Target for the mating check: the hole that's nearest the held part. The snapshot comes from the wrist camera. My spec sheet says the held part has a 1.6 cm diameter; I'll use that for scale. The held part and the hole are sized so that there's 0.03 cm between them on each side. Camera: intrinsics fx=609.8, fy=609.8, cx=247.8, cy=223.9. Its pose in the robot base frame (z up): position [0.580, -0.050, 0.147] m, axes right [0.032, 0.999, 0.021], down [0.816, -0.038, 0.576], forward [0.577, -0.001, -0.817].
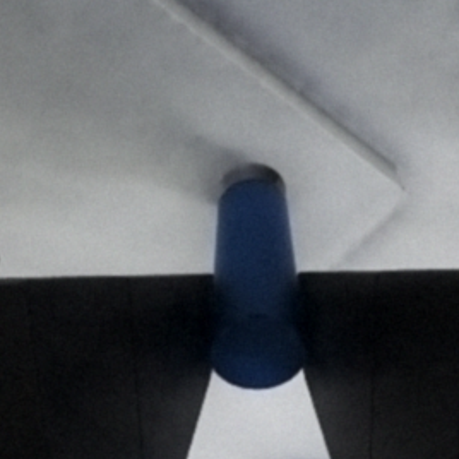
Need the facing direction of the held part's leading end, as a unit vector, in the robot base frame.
[0.09, 0.01, -1.00]
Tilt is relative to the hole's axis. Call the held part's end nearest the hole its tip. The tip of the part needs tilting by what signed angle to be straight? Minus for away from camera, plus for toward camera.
+5°
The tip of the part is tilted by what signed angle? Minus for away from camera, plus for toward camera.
-5°
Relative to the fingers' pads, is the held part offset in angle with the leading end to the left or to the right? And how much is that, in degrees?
1° left
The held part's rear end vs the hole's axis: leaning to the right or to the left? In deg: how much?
0°
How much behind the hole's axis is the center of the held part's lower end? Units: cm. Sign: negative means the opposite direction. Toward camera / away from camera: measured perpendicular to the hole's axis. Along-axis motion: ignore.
-0.2
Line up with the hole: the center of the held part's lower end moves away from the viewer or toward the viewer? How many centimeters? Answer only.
0.2 cm away
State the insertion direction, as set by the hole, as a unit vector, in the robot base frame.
[0.00, 0.00, -1.00]
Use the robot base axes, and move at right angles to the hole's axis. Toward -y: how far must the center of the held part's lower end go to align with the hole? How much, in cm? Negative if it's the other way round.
0.0
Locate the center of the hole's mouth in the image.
[251, 193]
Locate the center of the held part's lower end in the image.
[252, 209]
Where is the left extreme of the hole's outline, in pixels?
[216, 195]
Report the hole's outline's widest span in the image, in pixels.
69
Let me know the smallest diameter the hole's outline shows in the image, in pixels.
58
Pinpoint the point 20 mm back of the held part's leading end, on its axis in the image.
[254, 257]
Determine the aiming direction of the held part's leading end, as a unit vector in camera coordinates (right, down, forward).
[-0.01, -0.50, 0.87]
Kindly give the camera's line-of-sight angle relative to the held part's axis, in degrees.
29
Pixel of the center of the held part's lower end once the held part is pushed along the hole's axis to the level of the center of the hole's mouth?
[251, 185]
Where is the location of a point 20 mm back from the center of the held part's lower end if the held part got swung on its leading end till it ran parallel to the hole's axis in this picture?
[255, 264]
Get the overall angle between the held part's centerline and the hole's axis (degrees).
5
